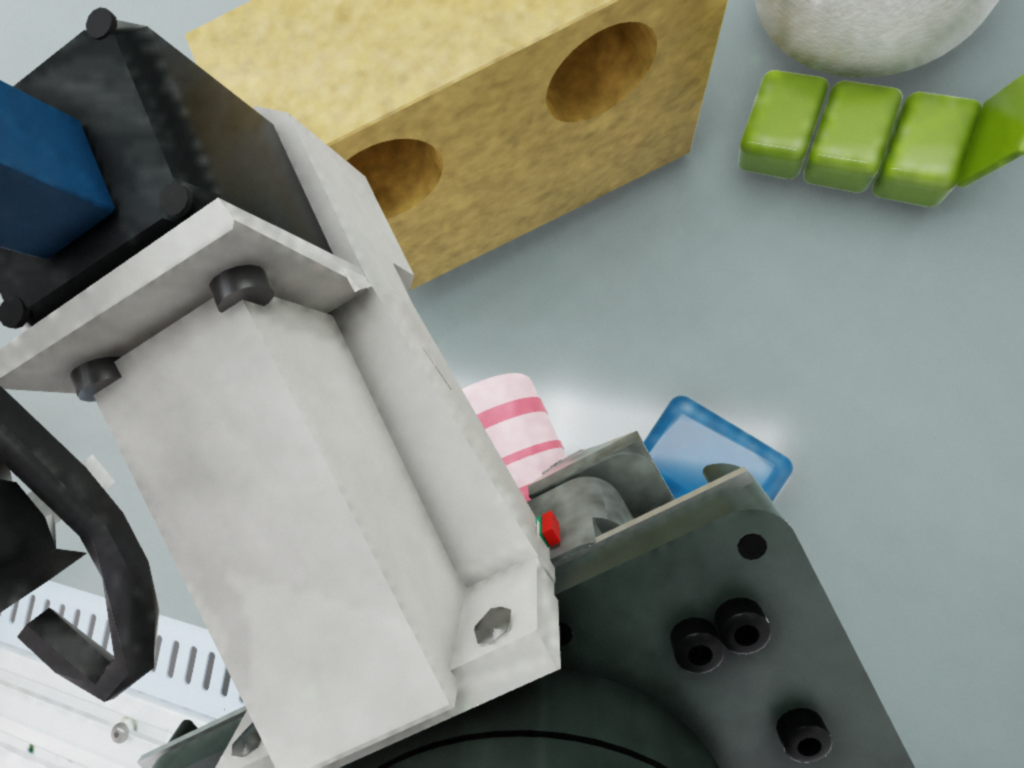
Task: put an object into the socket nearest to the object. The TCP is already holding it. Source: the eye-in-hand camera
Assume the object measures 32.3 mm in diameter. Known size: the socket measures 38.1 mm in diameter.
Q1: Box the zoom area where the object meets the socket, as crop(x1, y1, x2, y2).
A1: crop(160, 0, 740, 580)
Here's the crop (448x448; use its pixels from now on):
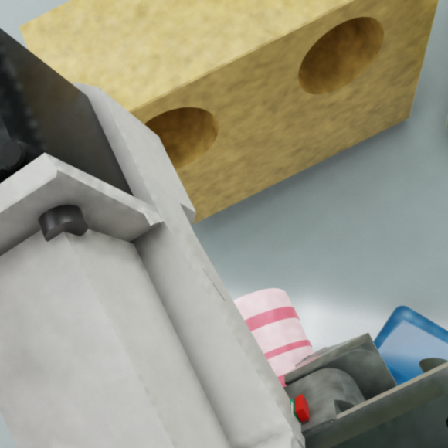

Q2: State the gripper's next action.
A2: It's lined up and straight, so slide it straight in.

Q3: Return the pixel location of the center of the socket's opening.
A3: [174, 141]

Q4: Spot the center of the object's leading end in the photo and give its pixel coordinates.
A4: [245, 306]

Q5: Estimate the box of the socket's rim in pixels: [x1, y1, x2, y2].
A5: [128, 107, 218, 171]

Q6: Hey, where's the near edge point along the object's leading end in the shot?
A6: [240, 295]

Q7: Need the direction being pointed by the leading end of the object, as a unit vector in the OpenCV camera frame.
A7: [-0.40, -0.88, 0.26]

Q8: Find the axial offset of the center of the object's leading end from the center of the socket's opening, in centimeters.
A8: 7.47 cm

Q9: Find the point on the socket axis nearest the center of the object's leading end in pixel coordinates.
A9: [249, 303]

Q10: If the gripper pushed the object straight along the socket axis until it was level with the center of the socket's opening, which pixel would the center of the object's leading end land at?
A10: [172, 145]

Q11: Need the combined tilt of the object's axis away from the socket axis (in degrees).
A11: 1°
